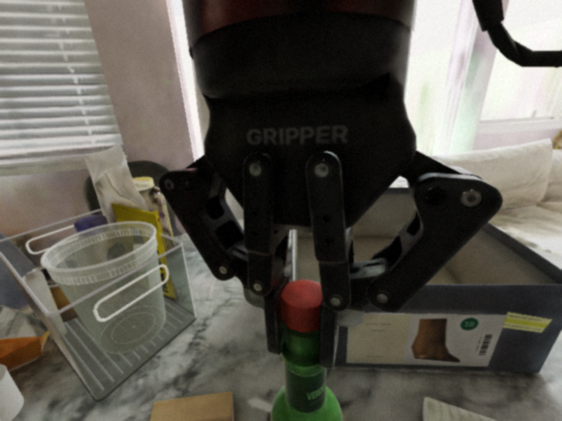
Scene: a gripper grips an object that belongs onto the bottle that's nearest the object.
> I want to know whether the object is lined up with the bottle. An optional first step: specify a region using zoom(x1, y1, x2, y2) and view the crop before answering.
zoom(260, 280, 360, 380)
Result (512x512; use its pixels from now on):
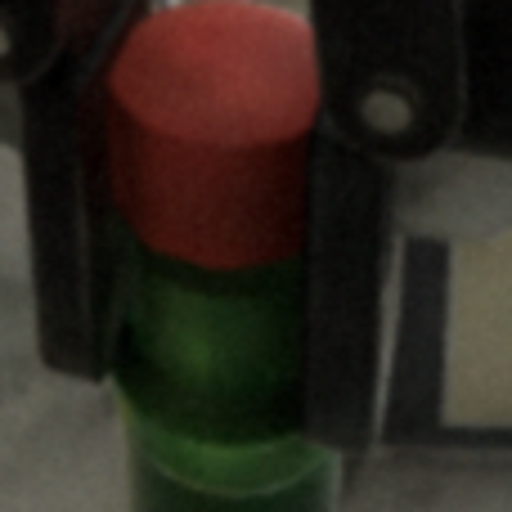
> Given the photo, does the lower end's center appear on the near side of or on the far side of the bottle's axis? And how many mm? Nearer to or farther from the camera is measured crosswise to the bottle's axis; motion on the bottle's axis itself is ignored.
0 mm
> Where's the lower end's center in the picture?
(226, 180)
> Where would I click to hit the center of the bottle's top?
(228, 215)
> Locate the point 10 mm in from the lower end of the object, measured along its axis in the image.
(223, 102)
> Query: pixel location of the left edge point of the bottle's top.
(129, 212)
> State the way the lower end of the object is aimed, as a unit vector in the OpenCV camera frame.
[0.06, 0.94, 0.35]
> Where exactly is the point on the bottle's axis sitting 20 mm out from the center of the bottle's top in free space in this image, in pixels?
(227, 62)
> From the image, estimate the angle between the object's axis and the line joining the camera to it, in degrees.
47
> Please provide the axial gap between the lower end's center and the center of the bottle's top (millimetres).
4
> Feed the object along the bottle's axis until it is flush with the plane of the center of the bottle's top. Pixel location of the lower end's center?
(226, 212)
